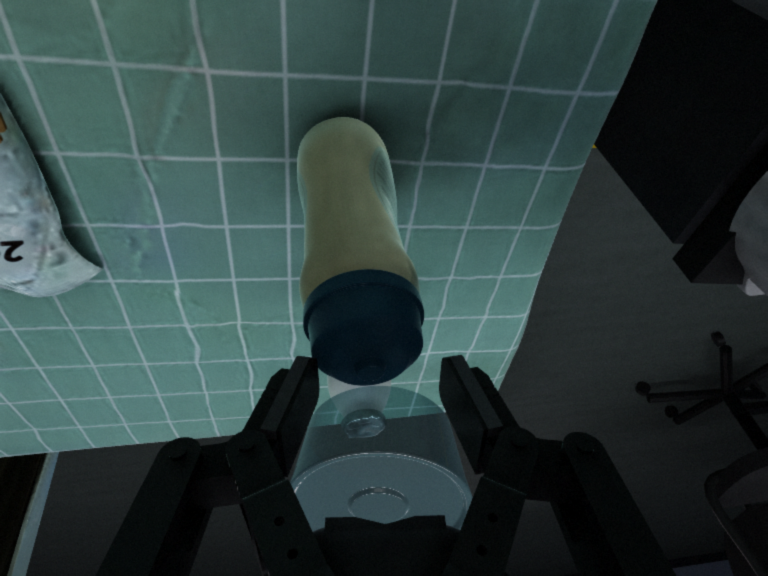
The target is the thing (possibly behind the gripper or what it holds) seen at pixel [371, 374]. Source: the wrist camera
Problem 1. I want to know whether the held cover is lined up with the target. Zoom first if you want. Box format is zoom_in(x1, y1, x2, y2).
zoom_in(290, 330, 530, 570)
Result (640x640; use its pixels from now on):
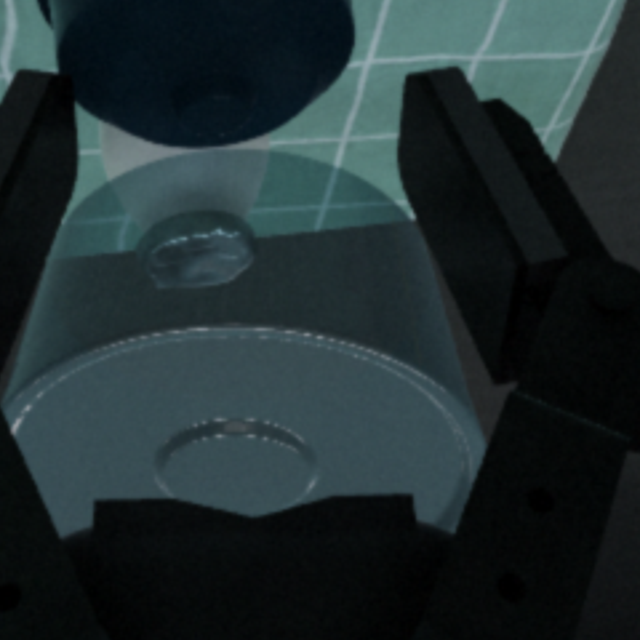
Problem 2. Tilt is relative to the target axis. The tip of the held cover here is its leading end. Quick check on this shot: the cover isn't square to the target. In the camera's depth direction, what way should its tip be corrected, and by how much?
Toward the camera, 14°
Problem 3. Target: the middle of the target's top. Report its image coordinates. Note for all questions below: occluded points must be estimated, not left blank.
x=216, y=117
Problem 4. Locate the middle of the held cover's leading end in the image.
x=239, y=284
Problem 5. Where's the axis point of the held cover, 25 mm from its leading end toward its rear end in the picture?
x=236, y=472
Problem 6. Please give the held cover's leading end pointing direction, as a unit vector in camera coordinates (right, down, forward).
[0.00, -0.56, 0.83]
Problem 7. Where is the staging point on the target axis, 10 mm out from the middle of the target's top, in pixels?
x=225, y=181
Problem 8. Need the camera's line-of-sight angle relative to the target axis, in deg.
57 deg
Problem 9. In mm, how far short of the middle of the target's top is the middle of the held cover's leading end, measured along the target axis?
25 mm
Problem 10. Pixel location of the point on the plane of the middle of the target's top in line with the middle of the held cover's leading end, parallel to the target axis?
x=216, y=116
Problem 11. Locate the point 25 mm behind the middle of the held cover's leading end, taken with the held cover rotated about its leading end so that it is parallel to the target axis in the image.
x=267, y=494
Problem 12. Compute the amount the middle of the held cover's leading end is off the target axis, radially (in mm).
0 mm
